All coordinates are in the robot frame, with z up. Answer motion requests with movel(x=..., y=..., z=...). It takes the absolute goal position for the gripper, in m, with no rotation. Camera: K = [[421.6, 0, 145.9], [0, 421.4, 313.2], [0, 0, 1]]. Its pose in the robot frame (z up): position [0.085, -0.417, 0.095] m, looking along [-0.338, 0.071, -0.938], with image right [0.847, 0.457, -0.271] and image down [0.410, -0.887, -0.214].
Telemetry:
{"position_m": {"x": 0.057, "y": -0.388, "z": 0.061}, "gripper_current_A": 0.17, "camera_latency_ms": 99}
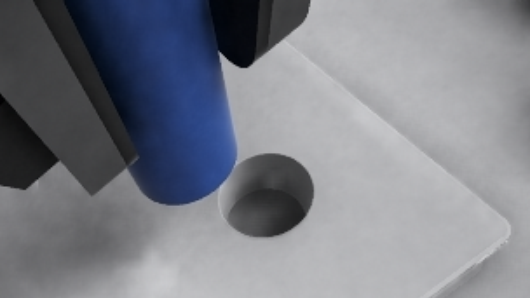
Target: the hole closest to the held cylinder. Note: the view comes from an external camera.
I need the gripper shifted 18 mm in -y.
movel(x=0.057, y=-0.406, z=0.061)
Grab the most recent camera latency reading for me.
99 ms
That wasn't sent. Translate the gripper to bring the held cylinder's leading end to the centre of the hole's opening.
movel(x=0.066, y=-0.381, z=0.043)
